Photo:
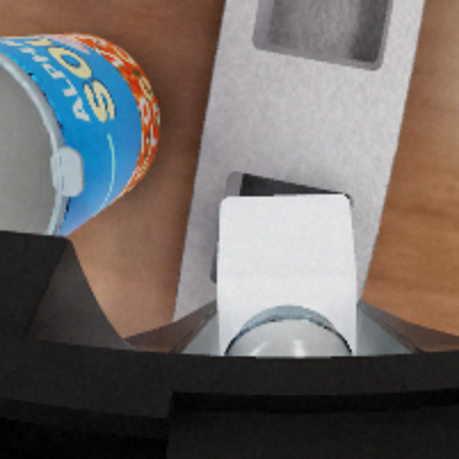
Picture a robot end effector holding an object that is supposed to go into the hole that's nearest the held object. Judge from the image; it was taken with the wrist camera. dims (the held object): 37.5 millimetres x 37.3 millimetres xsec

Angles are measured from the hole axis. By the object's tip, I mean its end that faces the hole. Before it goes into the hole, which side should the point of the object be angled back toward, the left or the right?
It should be angled back toward the right.
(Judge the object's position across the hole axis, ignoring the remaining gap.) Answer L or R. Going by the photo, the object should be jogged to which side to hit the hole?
L
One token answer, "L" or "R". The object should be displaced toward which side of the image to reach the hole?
L
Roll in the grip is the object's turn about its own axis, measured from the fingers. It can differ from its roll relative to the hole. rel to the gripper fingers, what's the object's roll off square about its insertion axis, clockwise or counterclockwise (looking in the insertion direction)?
counterclockwise
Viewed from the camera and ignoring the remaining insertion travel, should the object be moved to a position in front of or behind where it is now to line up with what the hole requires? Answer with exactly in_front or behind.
in_front
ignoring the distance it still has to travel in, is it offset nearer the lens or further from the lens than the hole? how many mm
further from the lens, 1 mm
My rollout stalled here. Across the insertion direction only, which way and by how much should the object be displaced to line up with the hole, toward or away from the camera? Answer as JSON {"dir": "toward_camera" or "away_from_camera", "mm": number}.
{"dir": "toward_camera", "mm": 1}
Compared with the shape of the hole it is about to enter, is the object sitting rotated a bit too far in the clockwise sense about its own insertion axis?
No
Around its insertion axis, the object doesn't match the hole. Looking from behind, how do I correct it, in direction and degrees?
Clockwise by 11.7°
